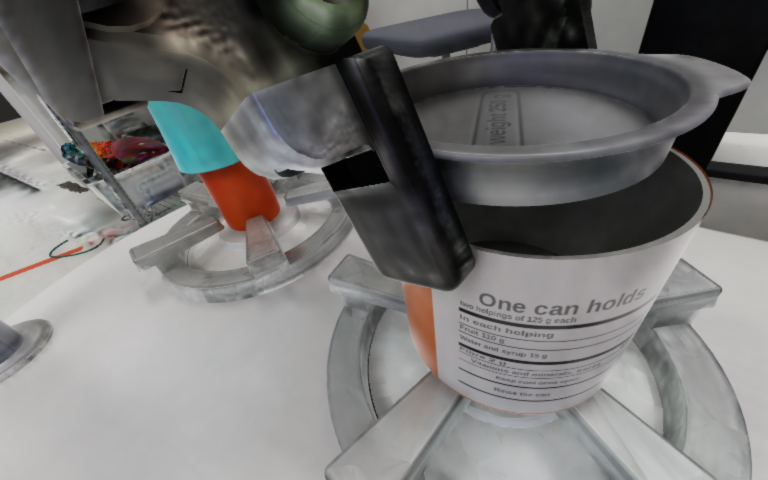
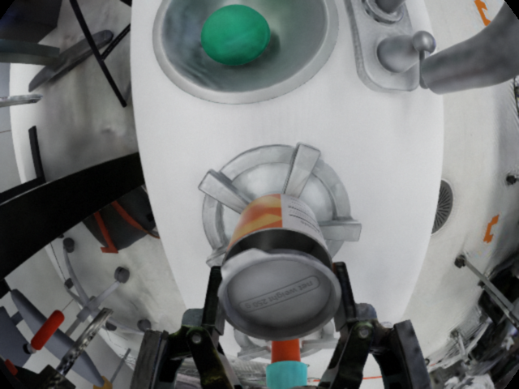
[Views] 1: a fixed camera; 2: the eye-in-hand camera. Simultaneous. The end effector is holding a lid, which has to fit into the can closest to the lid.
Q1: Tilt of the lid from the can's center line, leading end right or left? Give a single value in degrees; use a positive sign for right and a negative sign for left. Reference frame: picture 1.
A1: -2
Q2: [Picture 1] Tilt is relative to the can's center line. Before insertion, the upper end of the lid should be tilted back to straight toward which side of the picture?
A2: Left
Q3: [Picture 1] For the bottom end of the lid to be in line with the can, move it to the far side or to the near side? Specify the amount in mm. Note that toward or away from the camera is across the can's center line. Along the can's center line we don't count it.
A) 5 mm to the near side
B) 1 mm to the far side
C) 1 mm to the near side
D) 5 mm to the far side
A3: C
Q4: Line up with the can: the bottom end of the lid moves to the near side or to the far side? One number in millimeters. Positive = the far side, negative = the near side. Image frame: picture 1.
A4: -1
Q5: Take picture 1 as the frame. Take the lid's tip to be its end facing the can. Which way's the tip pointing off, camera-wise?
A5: Away from the camera.
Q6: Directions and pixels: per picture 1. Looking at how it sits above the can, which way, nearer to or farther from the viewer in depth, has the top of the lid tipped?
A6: Toward the viewer
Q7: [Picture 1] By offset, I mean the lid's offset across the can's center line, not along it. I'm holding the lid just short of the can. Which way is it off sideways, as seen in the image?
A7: Left.
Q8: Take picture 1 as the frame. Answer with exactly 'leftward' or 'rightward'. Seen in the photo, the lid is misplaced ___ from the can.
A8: leftward
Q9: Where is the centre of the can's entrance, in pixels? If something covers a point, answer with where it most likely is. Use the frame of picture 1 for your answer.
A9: x=523, y=167
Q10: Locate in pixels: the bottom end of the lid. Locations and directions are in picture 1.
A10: x=498, y=129
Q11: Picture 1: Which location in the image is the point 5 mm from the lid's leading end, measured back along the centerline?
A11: x=500, y=107
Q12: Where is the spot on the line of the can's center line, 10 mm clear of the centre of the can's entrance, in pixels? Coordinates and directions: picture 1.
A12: x=529, y=124
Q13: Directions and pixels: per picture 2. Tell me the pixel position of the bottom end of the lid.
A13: x=279, y=294
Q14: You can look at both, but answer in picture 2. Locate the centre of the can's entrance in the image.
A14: x=277, y=276
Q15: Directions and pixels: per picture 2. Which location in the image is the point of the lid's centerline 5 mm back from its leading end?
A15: x=279, y=300
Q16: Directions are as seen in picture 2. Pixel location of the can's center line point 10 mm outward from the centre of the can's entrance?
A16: x=277, y=288
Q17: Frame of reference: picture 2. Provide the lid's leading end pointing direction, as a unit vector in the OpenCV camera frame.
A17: [0.06, -0.27, 0.96]
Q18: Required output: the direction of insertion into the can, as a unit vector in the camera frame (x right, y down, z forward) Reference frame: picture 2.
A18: [0.07, -0.31, 0.95]
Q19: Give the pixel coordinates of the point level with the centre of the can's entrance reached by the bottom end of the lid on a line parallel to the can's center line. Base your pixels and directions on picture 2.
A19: x=279, y=284
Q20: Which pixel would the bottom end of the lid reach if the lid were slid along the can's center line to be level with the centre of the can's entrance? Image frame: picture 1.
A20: x=495, y=164
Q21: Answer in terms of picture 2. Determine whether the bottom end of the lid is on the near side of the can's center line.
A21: No
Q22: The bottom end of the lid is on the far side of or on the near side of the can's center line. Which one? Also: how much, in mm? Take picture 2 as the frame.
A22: 6 mm to the far side
